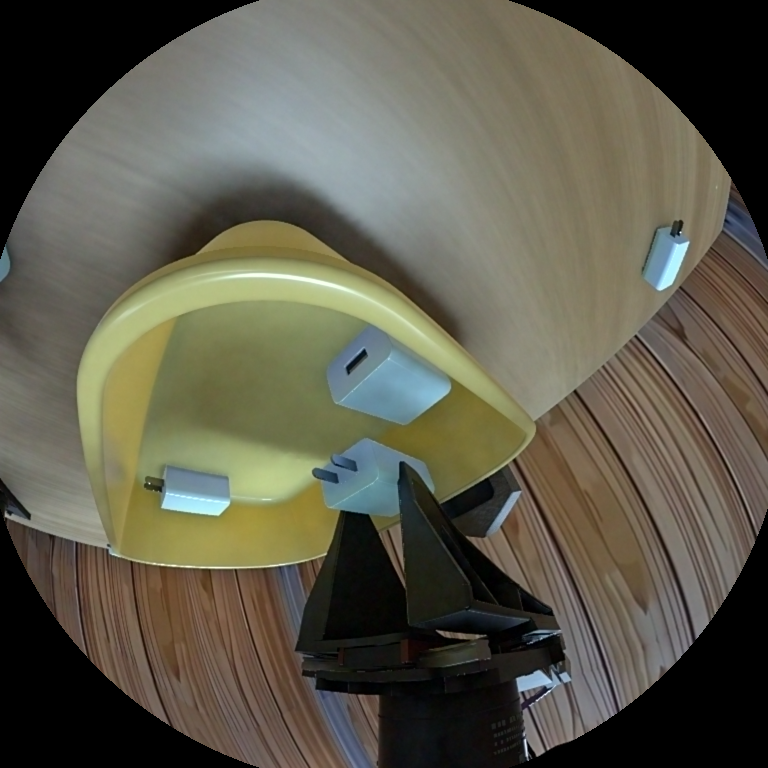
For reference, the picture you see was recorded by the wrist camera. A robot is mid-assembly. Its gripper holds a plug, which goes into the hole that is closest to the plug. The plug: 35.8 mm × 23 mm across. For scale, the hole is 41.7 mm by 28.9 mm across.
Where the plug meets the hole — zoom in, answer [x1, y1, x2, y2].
[290, 320, 570, 600]
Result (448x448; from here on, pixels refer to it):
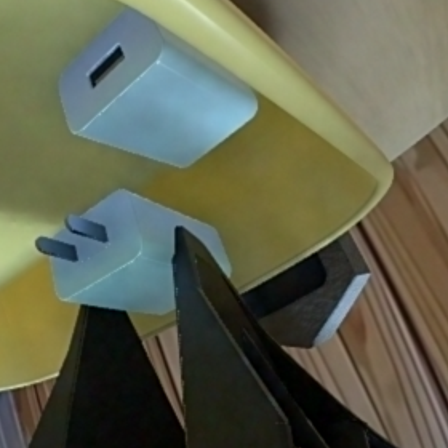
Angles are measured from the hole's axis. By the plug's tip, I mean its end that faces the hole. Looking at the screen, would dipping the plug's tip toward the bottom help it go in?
No
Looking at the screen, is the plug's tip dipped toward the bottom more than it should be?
Yes
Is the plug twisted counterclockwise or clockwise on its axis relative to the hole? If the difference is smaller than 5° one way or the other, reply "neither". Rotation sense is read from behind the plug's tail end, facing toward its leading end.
neither
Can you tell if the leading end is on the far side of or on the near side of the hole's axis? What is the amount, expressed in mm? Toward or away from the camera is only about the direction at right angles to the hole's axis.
far side, 15.6 mm
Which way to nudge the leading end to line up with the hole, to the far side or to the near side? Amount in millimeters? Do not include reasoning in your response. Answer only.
near side, 15.6 mm
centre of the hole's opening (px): [275, 274]
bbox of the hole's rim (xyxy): [225, 221, 331, 324]
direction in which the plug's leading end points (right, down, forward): [0.62, 0.42, 0.66]
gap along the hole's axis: 44.9 mm
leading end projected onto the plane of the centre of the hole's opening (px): [243, 270]
